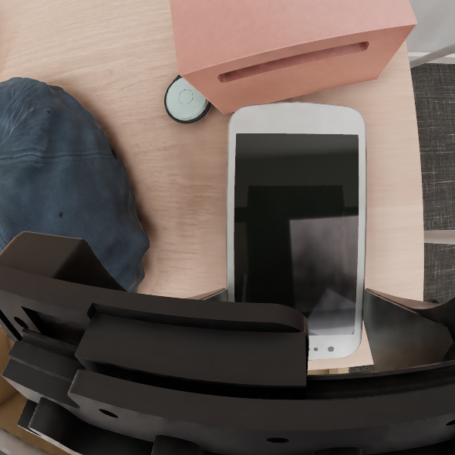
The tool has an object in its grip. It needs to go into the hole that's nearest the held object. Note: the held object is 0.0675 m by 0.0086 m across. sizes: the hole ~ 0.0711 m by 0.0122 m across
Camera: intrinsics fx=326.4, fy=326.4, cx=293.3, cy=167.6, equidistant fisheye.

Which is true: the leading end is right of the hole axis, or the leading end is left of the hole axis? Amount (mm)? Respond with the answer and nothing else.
3.2 mm left
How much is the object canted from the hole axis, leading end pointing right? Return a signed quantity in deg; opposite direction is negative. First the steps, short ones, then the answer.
Leading end at (297, 102)
50 mm back along its center line: (296, 204)
If it were straight, that would be at (321, 201)
The difference has a component of 24.9 px left
At about 2.09 px/mm, that's 24.9 / 2.09 = 11.9 mm
Its rear end leans asin(11.9 / 50) = 14° that way, so its leading end points right
Final answer: 14
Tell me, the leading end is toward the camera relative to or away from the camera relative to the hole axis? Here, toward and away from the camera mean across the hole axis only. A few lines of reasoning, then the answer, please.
Leading end at (297, 102), hole at (294, 60)
Gap along the axis ≈ 15.3 mm
Pushed straight in, it lands at (290, 73)
Its miss has a component of 12.0 px away from the camera
Scale that way ≈ 0.71 px/mm
Offset = 12.0 / 0.71 = 16.9 mm
Final answer: Away
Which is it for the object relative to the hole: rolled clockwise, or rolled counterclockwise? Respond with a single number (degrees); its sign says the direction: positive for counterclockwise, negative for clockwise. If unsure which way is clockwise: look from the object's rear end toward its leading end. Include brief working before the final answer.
Across its leading end, its midline runs from (255, 102) to (339, 103)
Matched to the hole, that would run from (255, 102) to (339, 102)
So it's rolled about 1° clockwise
Final answer: -1
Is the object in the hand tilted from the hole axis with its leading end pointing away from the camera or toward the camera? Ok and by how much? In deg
3° away
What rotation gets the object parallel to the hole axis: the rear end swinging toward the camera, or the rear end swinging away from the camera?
Away
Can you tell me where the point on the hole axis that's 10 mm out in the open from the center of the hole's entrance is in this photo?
(299, 80)
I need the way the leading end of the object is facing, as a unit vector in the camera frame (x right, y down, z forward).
[0.01, -1.00, 0.09]
